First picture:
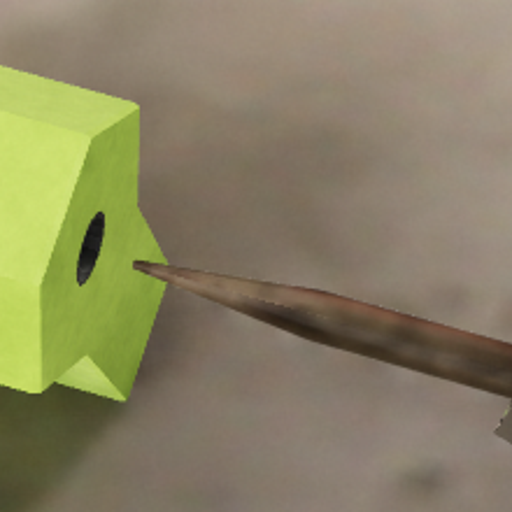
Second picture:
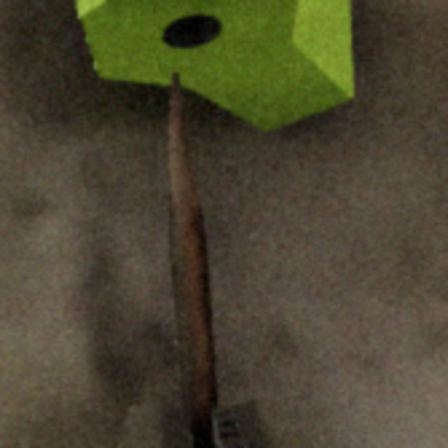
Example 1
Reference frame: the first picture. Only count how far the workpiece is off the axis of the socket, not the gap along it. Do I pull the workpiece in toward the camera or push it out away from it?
Push it out away from the camera, 2.9 mm.
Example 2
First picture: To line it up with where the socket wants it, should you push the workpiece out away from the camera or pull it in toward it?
Push out
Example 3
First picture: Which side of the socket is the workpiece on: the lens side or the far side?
the lens side
